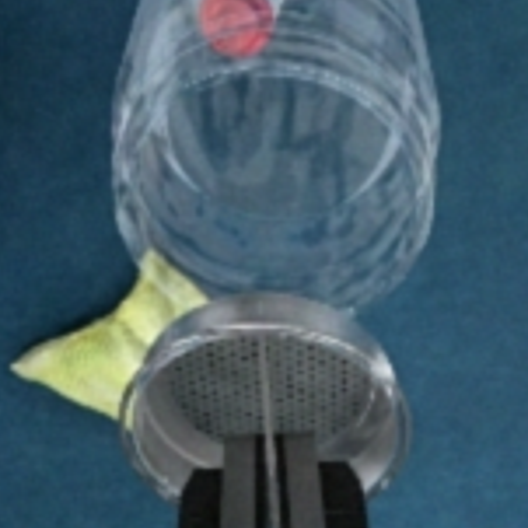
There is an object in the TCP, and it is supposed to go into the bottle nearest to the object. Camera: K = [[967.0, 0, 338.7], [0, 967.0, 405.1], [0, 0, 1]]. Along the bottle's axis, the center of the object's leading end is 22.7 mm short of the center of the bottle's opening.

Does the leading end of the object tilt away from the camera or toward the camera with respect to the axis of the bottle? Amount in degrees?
1 degree away

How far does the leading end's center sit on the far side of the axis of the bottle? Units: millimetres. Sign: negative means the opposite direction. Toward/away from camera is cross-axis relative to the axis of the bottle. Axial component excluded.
22.5

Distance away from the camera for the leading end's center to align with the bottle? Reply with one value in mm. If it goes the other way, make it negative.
-22.5
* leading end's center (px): [268, 385]
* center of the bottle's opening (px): [274, 213]
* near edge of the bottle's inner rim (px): [279, 75]
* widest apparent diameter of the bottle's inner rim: 290 px
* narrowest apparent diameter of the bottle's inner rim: 245 px
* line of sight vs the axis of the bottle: 33 degrees
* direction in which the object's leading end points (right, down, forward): [-0.02, -0.69, 0.72]
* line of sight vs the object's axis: 42 degrees
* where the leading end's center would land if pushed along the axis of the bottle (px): [271, 308]
